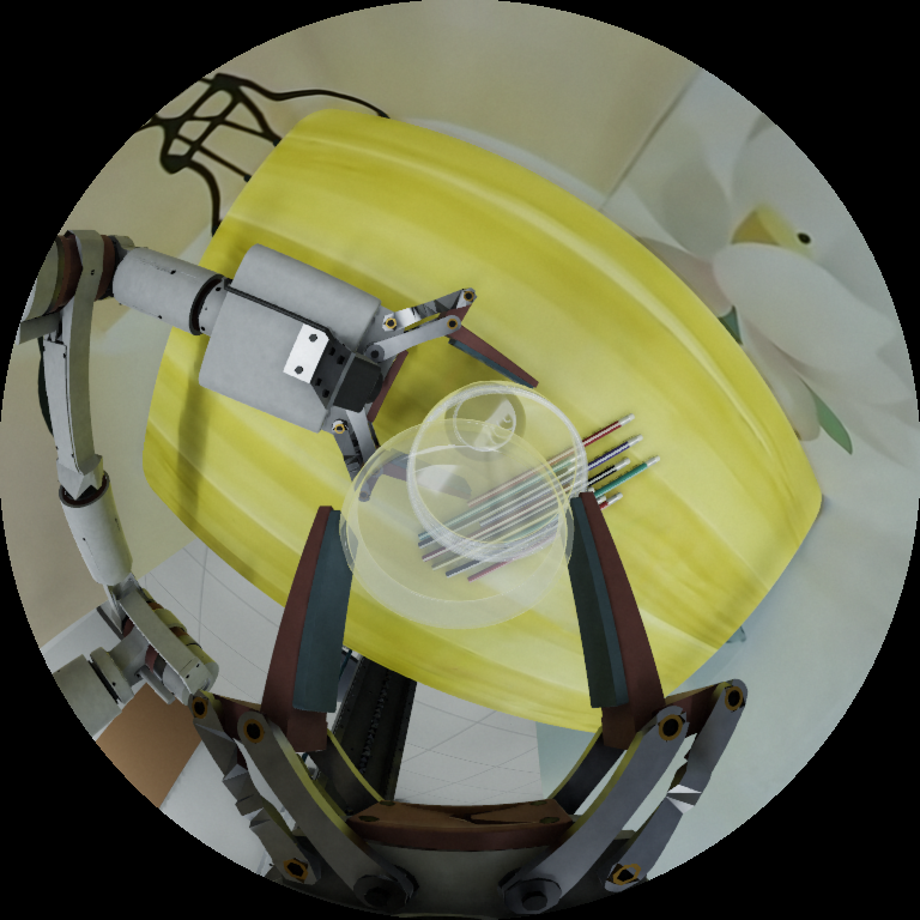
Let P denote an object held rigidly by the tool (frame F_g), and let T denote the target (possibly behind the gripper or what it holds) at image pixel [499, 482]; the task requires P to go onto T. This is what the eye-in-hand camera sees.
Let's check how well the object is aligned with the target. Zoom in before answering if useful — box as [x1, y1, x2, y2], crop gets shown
[200, 260, 660, 720]
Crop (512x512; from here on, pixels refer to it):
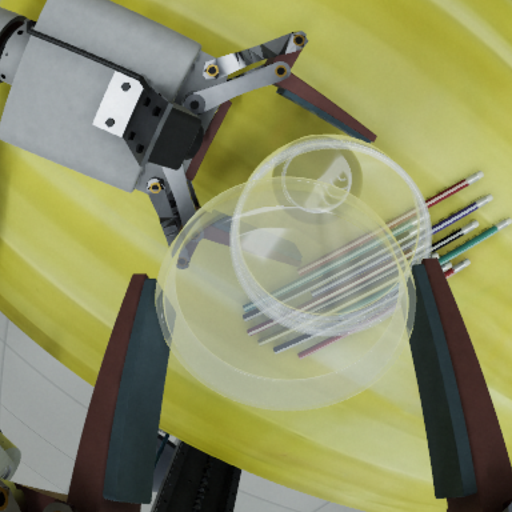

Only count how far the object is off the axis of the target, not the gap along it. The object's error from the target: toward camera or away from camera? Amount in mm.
Away from camera, 11 mm.

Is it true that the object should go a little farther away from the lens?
No

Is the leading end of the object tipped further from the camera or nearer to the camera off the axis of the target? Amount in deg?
nearer, 5 degrees

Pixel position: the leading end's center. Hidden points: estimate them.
[286, 296]

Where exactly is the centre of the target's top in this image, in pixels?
[332, 248]

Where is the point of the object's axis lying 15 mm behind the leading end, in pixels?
[284, 325]

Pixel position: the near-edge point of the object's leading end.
[280, 176]

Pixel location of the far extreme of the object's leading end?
[290, 382]

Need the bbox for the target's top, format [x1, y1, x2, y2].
[228, 141, 431, 337]

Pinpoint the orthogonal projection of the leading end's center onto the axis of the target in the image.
[335, 260]

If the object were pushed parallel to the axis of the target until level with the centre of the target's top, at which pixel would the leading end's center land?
[288, 281]

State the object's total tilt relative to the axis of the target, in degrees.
5 degrees
